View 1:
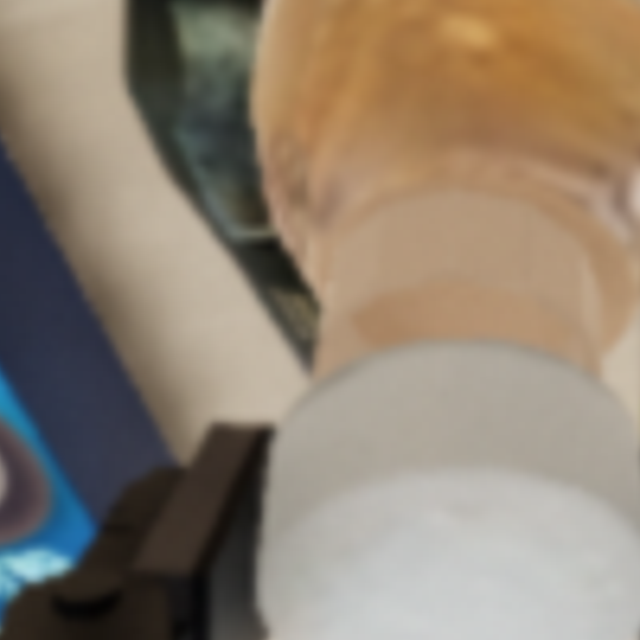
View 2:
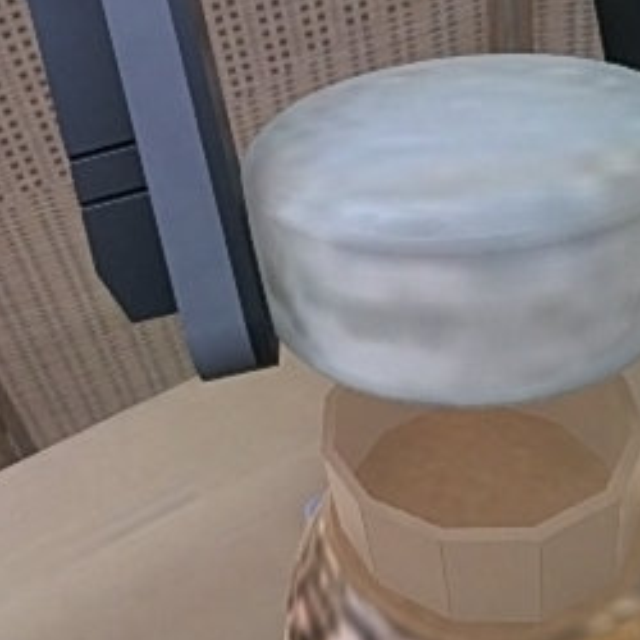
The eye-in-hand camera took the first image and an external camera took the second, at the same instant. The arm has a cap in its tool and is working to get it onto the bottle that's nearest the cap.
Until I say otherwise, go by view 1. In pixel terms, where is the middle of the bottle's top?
(456, 377)

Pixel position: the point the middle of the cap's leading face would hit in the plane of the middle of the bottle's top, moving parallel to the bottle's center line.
(463, 355)

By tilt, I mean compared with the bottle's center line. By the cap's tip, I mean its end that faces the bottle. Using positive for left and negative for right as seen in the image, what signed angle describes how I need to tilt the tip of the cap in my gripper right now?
-5°

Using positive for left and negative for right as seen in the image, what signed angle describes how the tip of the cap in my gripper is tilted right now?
5°

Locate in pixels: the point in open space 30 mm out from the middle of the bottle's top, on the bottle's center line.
(439, 606)

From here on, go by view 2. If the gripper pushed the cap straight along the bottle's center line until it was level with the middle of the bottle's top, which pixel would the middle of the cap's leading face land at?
(465, 390)

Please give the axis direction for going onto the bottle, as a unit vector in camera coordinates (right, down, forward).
[0.27, 0.80, 0.53]

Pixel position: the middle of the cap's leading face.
(453, 279)

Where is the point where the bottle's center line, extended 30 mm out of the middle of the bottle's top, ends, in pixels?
(442, 164)

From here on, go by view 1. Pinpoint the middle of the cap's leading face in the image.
(455, 463)

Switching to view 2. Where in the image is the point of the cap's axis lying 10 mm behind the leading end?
(452, 191)

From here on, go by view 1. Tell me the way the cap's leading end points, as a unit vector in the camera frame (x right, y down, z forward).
[-0.04, -0.59, 0.81]

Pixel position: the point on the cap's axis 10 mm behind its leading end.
(457, 544)

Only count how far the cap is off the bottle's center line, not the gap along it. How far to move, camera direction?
3.6 mm away from the camera.

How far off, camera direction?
3.6 mm too close to the camera.

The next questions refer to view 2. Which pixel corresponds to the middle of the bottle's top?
(469, 412)
